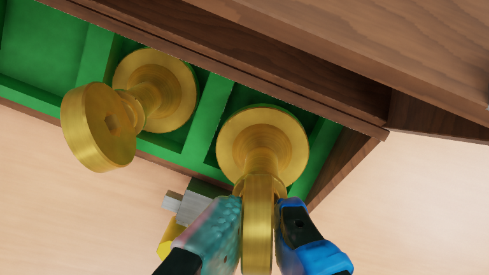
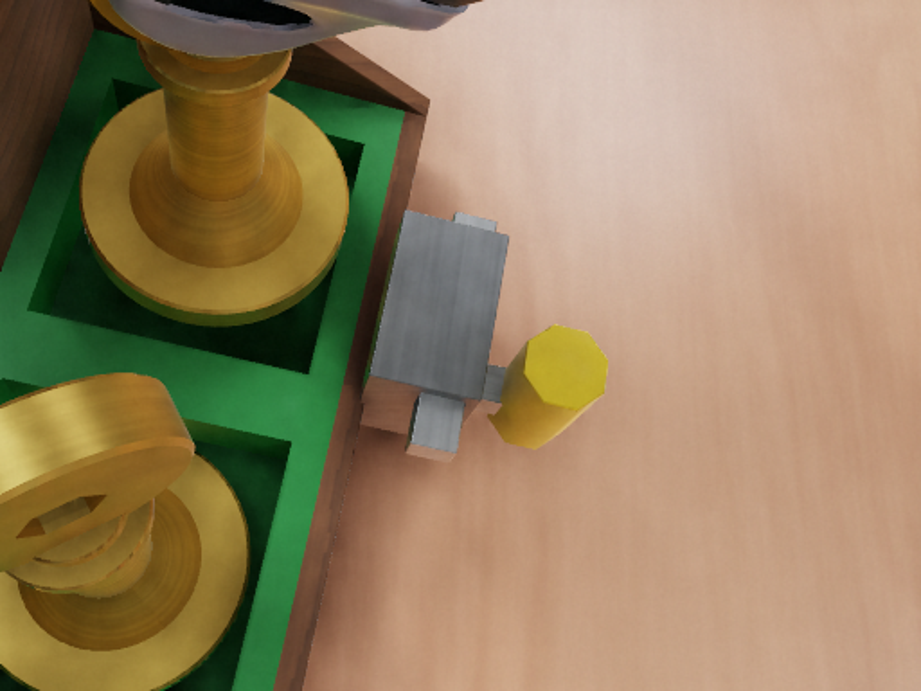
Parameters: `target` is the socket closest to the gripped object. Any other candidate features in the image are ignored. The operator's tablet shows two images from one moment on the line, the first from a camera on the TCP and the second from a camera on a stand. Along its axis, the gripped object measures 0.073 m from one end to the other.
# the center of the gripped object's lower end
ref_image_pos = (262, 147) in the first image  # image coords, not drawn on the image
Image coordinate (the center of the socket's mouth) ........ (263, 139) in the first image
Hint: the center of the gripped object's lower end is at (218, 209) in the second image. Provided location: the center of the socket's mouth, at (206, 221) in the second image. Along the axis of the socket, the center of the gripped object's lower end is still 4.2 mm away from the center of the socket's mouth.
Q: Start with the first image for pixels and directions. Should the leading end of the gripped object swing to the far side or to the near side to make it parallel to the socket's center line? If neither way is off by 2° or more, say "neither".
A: neither
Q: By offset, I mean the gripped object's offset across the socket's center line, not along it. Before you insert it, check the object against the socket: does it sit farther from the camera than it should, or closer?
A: Farther
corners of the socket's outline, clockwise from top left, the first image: (235, 77), (328, 114), (287, 196), (202, 163)
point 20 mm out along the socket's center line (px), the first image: (262, 156)
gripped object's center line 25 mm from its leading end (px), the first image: (260, 171)
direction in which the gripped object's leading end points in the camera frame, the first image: [0.07, -0.34, 0.94]
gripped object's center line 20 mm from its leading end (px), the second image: (217, 142)
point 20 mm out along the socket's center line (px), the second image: (202, 157)
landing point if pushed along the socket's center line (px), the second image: (218, 221)
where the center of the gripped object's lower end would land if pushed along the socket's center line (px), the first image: (262, 143)
